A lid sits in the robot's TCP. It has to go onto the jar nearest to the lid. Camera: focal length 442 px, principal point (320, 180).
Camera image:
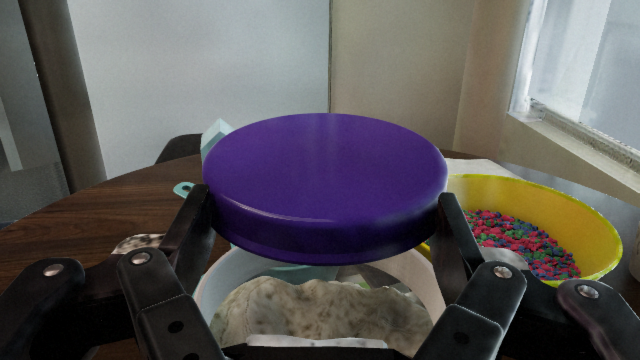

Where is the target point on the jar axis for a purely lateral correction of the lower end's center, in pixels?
(323, 230)

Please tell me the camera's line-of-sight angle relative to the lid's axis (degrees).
60

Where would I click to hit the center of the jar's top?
(322, 285)

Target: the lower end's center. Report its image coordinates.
(324, 187)

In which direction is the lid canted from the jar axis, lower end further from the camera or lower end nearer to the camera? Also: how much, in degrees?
4° further

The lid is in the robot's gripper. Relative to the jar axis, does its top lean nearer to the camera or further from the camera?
Nearer

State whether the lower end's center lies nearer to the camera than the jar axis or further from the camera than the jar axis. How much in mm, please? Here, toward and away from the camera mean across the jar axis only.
31.7 mm further

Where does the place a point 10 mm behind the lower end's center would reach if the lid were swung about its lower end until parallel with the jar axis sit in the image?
(325, 164)

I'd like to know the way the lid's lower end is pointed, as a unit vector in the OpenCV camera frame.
[-0.01, 0.87, 0.49]

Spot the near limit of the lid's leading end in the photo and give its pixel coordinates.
(322, 267)

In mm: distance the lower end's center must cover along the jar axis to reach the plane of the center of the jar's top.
22.5 mm

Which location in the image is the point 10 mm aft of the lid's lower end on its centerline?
(324, 165)

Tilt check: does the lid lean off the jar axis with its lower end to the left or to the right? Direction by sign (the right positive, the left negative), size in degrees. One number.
0

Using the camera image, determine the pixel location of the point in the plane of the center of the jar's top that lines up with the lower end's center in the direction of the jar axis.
(323, 236)
